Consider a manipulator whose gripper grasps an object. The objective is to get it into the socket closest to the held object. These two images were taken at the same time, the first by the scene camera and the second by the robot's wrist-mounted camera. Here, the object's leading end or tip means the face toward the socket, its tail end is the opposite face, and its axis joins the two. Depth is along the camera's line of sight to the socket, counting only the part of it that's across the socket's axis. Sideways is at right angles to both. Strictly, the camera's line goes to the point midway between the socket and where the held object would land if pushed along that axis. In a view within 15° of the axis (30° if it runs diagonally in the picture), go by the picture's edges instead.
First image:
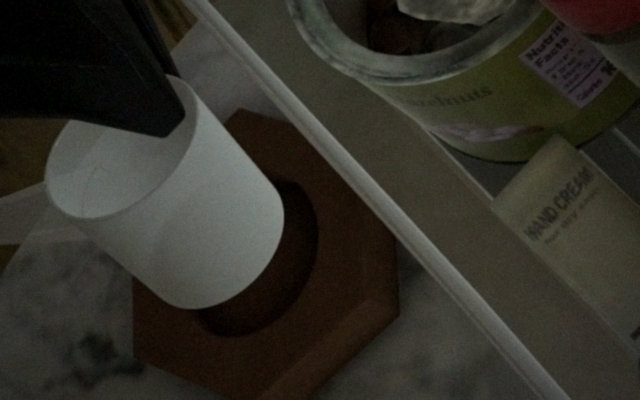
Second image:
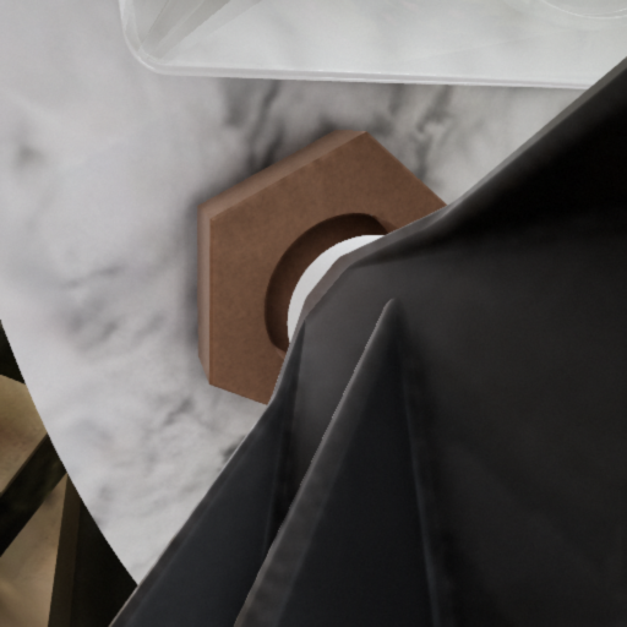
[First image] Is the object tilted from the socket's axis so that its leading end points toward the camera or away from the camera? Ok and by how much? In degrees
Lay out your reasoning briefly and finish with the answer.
If it were straight, the object would be seen about 40° from end-on
It's seen about 47° from end-on
Its tail end leans 47 - 40 = 7° away from the camera, so its leading end points toward the camera
Final answer: Toward, 7 degrees

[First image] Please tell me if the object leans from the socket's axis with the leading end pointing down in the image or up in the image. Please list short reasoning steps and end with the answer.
Leading end at (217, 242)
30 mm back along its center line: (158, 184)
If it were straight, that would be at (152, 208)
The difference has a component of 24.8 px up in the image
At about 3.81 px/mm, that's 24.8 / 3.81 = 6.5 mm
Its tail end leans asin(6.5 / 30) = 13° that way, so its leading end points down in the image
Final answer: Down
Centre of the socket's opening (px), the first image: (242, 251)
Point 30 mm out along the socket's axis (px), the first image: (179, 219)
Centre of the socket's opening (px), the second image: (346, 299)
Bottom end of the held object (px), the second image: (367, 317)
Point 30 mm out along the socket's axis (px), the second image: (406, 345)
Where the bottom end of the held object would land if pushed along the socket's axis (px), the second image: (347, 302)
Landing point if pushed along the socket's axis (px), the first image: (241, 254)
